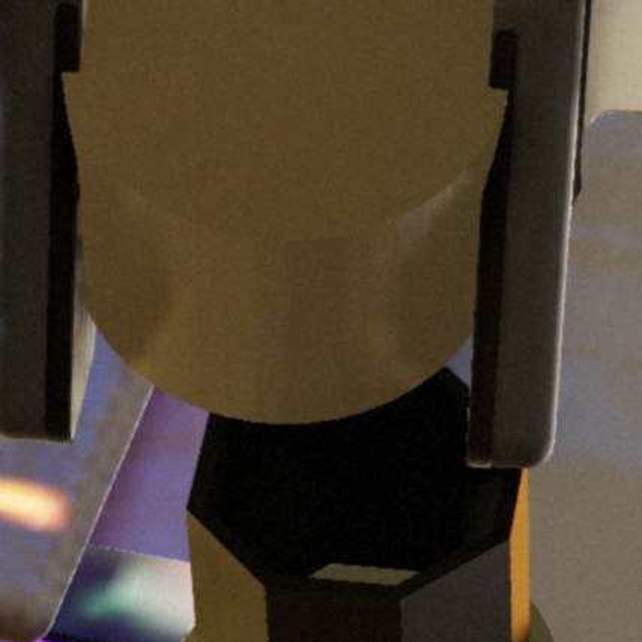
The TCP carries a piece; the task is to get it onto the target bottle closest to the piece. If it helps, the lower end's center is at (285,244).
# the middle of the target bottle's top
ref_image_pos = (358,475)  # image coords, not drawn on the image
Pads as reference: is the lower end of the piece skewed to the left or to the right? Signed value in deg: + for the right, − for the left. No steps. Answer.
0

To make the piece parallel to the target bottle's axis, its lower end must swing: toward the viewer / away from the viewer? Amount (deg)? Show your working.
Lower end at (285,244)
20 mm back along its center line: (286,93)
If it were straight, that would be at (274,43)
The difference has a component of 44.6 px toward the viewer
At about 9.27 px/mm, that's 44.6 / 9.27 = 4.8 mm
Its upper end leans asin(4.8 / 20) = 14° that way, so its lower end points away from the viewer
Answer: toward, 14°

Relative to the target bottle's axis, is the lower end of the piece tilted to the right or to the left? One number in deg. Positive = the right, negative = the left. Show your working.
Lower end at (285,244)
20 mm back along its center line: (286,93)
If it were straight, that would be at (274,43)
The difference has a component of 10.0 px to the right
At about 13.91 px/mm, that's 10.0 / 13.91 = 0.7 mm
Its upper end leans asin(0.7 / 20) = 2° that way, so its lower end points to the left
Answer: -2

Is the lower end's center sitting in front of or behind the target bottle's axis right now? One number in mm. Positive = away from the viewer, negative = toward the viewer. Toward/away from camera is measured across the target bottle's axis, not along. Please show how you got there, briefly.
Lower end at (285,244), target bottle at (358,475)
Gap along the axis ≈ 15.7 mm
Pushed straight on, it lands at (294,391)
Its miss has a component of 87.0 px away from the viewer
Scale that way ≈ 9.31 px/mm
Offset = 87.0 / 9.31 = 9.3 mm
Answer: 9.3

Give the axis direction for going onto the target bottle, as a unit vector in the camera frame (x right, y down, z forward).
[-0.01, 0.68, 0.74]

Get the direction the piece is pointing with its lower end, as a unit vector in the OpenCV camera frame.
[-0.06, 0.48, 0.87]

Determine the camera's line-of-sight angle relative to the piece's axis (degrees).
33°

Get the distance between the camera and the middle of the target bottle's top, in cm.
39.9 cm
